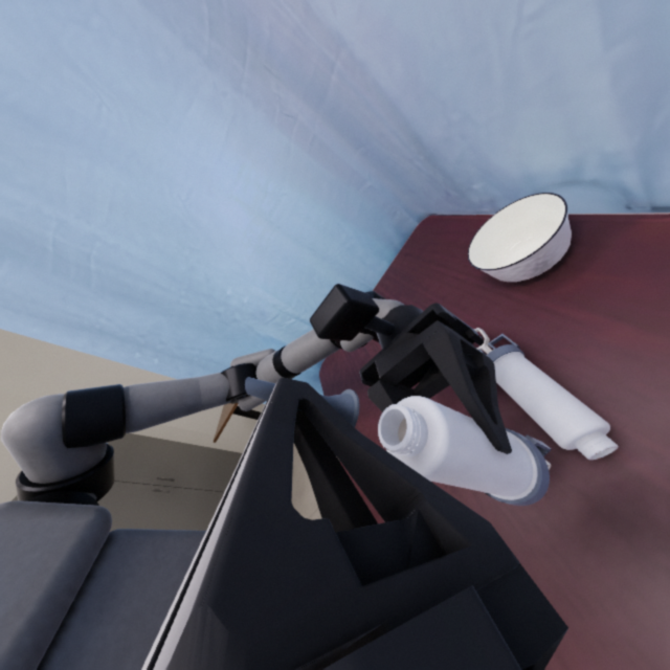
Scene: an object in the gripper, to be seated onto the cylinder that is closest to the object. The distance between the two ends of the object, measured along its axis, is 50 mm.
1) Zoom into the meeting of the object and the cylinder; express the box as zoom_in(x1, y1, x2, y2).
zoom_in(220, 250, 530, 560)
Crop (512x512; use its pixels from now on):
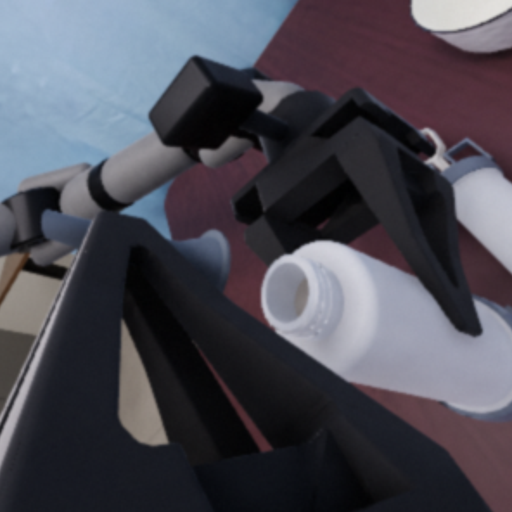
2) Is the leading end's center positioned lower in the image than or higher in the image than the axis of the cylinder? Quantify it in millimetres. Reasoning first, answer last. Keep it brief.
Leading end at (208, 268), cylinder at (285, 291)
Gap along the axis ≈ 32.1 mm
Pushed straight on, it lands at (285, 293)
Its miss has a component of 1.7 px down in the image
Scale that way ≈ 3.18 px/mm
Offset = 1.7 / 3.18 = 0.5 mm
So: 0.5 mm lower
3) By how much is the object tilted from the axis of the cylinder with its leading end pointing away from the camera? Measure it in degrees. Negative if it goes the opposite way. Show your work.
Leading end at (208, 268)
30 mm back along its center line: (113, 242)
If it were straight, that would be at (116, 239)
The difference has a component of 2.5 px farther from the camera
At about 1.3 px/mm, that's 2.5 / 1.3 = 1.9 mm
Its tail end leans asin(1.9 / 30) = 4° that way, so its leading end points closer to the camera
So: -4
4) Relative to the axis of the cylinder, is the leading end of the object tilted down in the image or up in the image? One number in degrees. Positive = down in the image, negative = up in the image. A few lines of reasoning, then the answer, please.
Leading end at (208, 268)
30 mm back along its center line: (113, 242)
If it were straight, that would be at (116, 239)
The difference has a component of 3.9 px down in the image
At about 4.01 px/mm, that's 3.9 / 4.01 = 1.0 mm
Its tail end leans asin(1.0 / 30) = 2° that way, so its leading end points up in the image
So: -2
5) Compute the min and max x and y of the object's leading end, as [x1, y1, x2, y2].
[188, 230, 230, 310]
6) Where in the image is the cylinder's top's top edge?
(293, 253)
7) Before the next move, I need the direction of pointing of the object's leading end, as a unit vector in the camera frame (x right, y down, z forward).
[0.86, 0.36, 0.37]
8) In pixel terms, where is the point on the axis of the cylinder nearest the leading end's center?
(209, 266)
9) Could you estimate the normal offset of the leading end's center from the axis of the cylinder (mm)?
0.6
